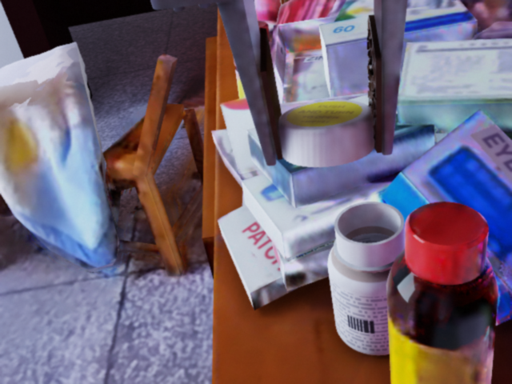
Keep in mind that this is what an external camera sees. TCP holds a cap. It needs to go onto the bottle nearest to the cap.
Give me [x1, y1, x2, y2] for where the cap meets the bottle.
[210, 40, 490, 320]
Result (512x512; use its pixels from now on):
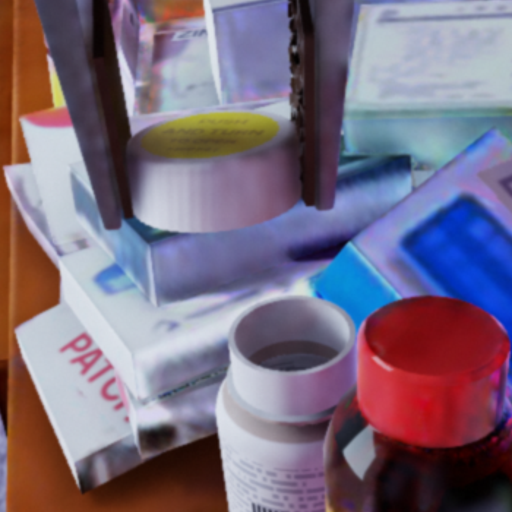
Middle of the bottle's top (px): [291, 333]
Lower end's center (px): [216, 198]
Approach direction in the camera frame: [0.17, 0.80, 0.58]

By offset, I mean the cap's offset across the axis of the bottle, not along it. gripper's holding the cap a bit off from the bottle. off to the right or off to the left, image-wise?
to the left
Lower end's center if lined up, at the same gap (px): [278, 178]
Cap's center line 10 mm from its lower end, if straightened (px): [211, 159]
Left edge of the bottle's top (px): [227, 339]

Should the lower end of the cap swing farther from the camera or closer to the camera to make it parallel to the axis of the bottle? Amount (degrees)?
11° farther

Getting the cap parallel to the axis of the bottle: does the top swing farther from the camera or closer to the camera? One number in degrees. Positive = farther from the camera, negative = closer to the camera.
-11
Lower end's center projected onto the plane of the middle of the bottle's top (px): [234, 353]
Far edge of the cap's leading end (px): [215, 169]
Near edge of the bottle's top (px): [296, 375]

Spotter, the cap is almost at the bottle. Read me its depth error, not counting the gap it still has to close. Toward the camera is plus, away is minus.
+5.7 mm
